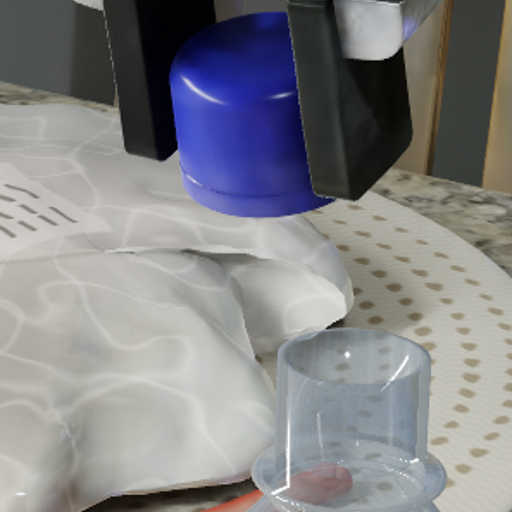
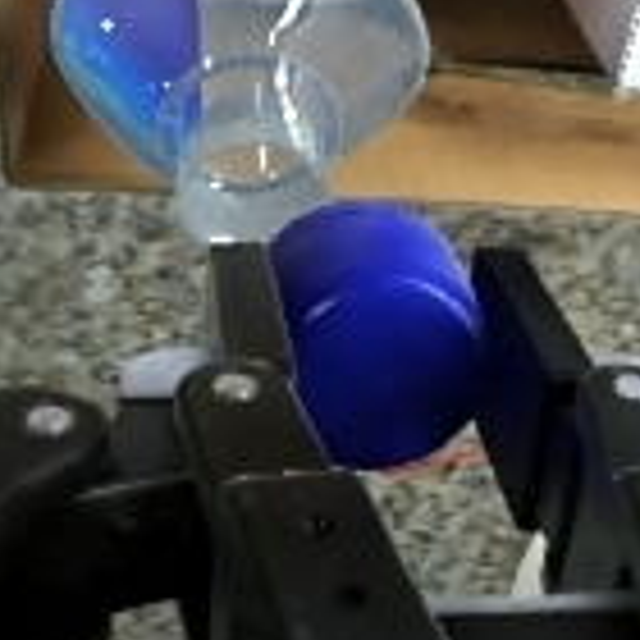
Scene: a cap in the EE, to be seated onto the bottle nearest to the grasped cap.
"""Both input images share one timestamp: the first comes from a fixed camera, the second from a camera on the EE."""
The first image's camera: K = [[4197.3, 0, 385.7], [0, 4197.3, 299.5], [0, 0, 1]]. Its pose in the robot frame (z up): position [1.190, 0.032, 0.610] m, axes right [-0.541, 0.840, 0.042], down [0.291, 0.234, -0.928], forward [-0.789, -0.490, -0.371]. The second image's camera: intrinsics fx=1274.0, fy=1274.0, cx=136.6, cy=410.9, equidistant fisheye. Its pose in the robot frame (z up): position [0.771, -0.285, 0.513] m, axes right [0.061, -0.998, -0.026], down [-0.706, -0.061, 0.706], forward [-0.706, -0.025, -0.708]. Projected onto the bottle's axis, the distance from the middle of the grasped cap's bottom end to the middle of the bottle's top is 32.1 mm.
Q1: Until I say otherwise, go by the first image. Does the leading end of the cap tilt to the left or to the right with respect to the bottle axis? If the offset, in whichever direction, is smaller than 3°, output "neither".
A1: right

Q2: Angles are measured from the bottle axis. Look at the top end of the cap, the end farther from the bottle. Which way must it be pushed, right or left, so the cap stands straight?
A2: Right

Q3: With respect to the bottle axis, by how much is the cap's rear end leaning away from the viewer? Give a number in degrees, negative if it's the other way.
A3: -10
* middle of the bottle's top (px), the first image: (354, 357)
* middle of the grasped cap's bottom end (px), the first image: (276, 169)
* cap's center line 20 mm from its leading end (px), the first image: (262, 61)
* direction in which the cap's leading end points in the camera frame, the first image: [0.10, 0.84, 0.53]
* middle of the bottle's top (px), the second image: (254, 202)
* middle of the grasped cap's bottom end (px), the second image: (354, 300)
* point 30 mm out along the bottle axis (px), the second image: (264, 325)
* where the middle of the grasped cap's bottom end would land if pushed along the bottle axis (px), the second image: (333, 170)
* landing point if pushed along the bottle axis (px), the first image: (270, 354)

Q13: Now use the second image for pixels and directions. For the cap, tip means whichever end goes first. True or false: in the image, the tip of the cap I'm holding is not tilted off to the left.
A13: False

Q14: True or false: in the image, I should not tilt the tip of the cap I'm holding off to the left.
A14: True
